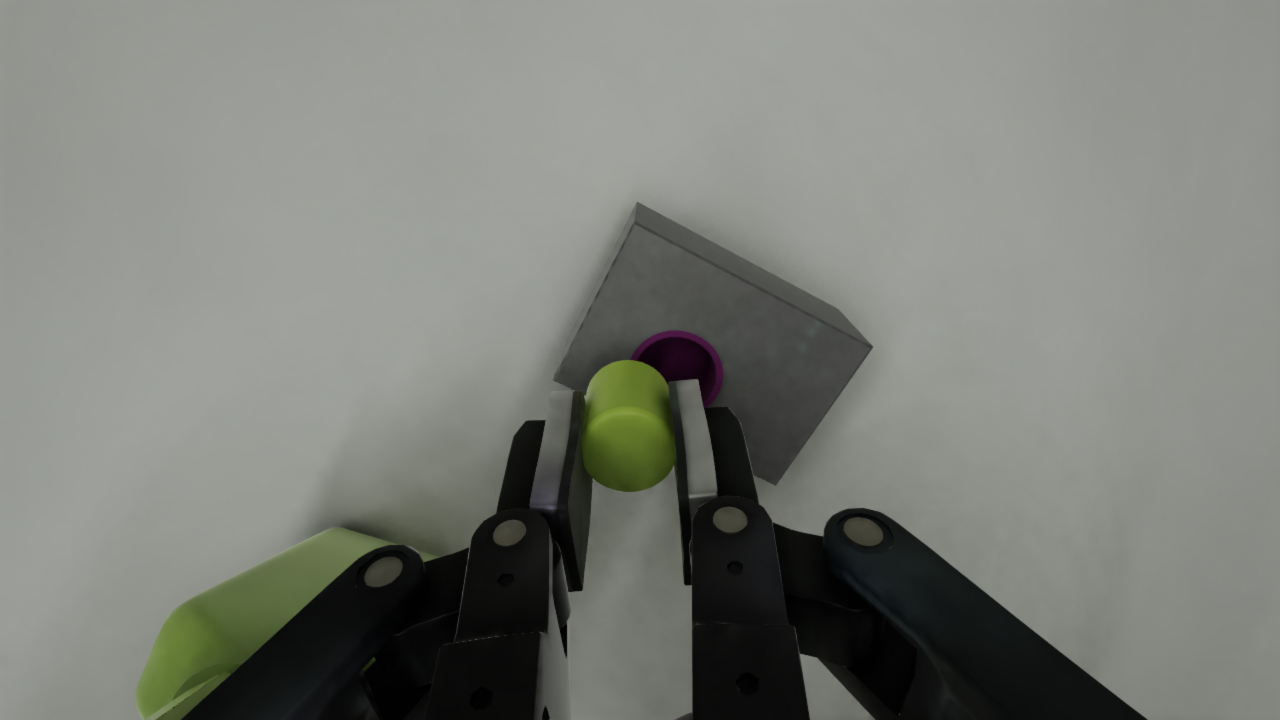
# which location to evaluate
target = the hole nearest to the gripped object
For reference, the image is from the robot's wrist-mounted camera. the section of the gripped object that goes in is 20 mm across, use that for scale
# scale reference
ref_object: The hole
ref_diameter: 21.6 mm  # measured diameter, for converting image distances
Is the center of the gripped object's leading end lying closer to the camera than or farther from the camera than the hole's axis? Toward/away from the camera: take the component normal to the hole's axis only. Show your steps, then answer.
Leading end at (628, 398), hole at (675, 375)
Gap along the axis ≈ 19.9 mm
Pushed straight in, it lands at (631, 366)
Its miss has a component of 9.7 px closer to the camera
Scale that way ≈ 3.54 px/mm
Offset = 9.7 / 3.54 = 2.7 mm
=> Closer
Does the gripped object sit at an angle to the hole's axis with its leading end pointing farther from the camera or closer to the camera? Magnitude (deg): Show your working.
If it were straight, the gripped object would be seen about 25° from end-on
It's seen about 26° from end-on
Its back end leans 26 - 25 = 1° farther from the camera, so its leading end points closer to the camera
=> Closer, 1°
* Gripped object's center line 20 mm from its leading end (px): (625, 441)
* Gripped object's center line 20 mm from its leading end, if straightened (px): (625, 440)
